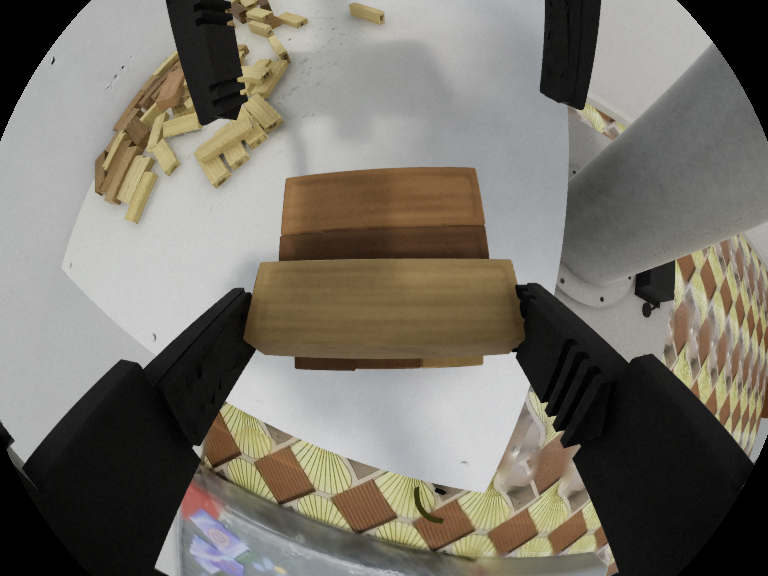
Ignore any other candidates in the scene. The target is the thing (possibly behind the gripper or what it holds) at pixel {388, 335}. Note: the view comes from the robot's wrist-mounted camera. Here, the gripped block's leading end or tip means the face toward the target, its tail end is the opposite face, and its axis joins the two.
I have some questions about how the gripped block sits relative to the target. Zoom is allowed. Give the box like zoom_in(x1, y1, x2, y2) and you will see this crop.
zoom_in(230, 90, 620, 480)
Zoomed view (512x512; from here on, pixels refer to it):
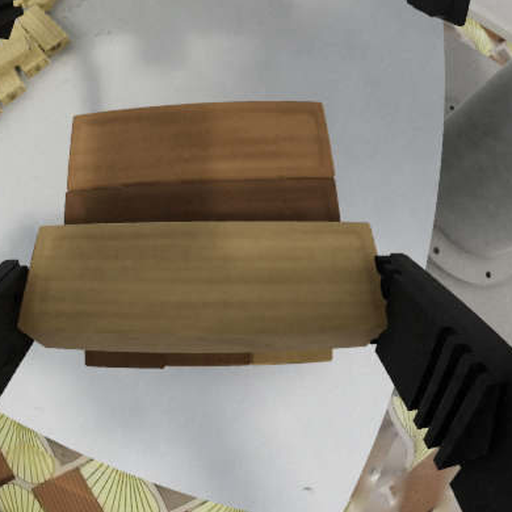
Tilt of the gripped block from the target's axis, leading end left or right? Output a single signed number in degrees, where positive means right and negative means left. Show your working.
Leading end at [204, 301]
10 mm back along its center line: [203, 280]
If it were straight, that would be at [202, 298]
The difference has a component of 0.5 px right
At about 5.61 px/mm, that's 0.5 / 5.61 = 0.1 mm
Its tail end leans asin(0.1 / 10) = 1° that way, so its leading end points left
=> -1
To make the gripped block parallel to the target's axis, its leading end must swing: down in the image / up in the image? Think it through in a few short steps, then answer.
Leading end at [204, 301]
10 mm back along its center line: [203, 280]
If it were straight, that would be at [202, 298]
The difference has a component of 19.0 px up in the image
At about 5.59 px/mm, that's 19.0 / 5.59 = 3.4 mm
Its tail end leans asin(3.4 / 10) = 20° that way, so its leading end points down in the image
=> up
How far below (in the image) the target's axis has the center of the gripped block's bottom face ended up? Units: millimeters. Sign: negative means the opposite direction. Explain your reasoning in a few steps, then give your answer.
Leading end at [204, 301], target at [207, 322]
Gap along the axis ≈ 19.0 mm
Pushed straight on, it lands at [206, 304]
Its miss has a component of 17.8 px up in the image
Scale that way ≈ 3.92 px/mm
Offset = 17.8 / 3.92 = 4.5 mm
=> -4.5
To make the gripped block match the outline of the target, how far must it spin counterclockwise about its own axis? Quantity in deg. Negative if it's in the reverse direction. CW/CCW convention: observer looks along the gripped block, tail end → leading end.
1
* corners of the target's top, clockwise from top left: [162, 279], [249, 276], [252, 365], [164, 367]
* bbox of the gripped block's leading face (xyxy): [43, 253, 367, 348]
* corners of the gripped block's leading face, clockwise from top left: [60, 255], [350, 253], [367, 347], [43, 348]
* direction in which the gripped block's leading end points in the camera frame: [0.03, 0.48, 0.88]
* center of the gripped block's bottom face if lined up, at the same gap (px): [205, 323]
